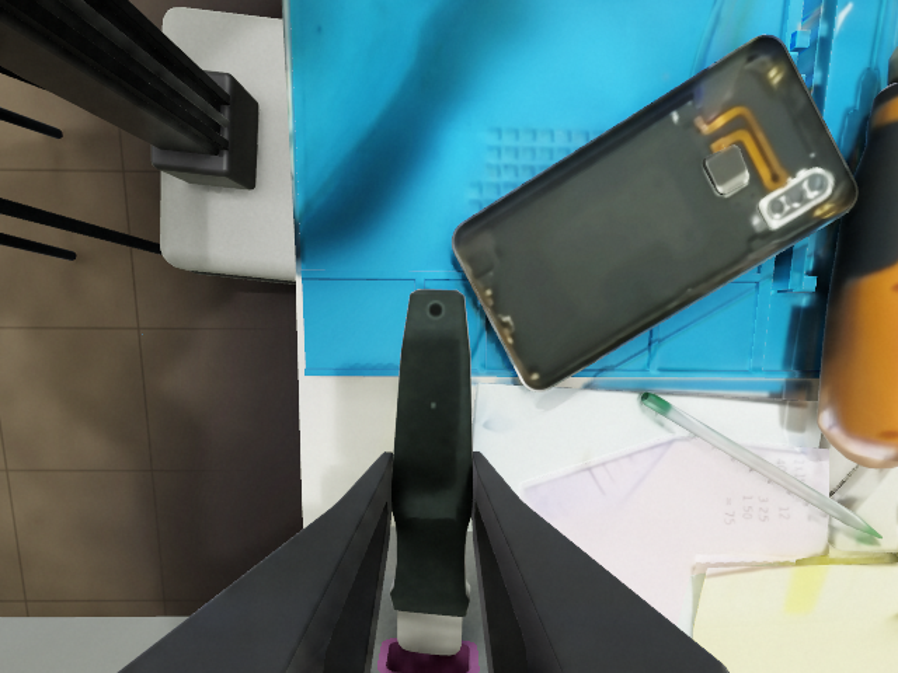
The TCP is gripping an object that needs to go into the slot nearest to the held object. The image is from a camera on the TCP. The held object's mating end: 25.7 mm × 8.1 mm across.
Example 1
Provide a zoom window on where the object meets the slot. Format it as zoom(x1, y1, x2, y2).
zoom(270, 333, 610, 673)
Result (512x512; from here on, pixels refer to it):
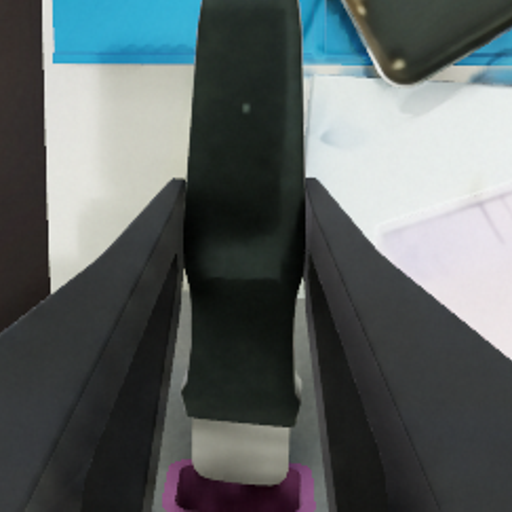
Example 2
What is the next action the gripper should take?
Roll the object 5° counterclockwise, as seen from its rear end. Then guide it straight in.
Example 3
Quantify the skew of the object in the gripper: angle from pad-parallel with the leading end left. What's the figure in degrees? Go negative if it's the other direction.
1
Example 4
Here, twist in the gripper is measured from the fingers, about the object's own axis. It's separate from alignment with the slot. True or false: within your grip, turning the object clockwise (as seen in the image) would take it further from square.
True
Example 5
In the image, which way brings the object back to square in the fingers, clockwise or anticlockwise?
anticlockwise
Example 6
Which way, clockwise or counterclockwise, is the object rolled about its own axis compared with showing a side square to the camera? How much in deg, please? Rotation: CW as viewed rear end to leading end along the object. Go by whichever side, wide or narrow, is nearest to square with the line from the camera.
clockwise, 6°
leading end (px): (239, 482)
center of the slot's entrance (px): (239, 487)
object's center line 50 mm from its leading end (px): (245, 269)
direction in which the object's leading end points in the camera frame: [-0.03, 0.99, 0.10]
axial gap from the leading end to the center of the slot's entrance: 2 mm
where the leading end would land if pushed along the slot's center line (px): (239, 489)
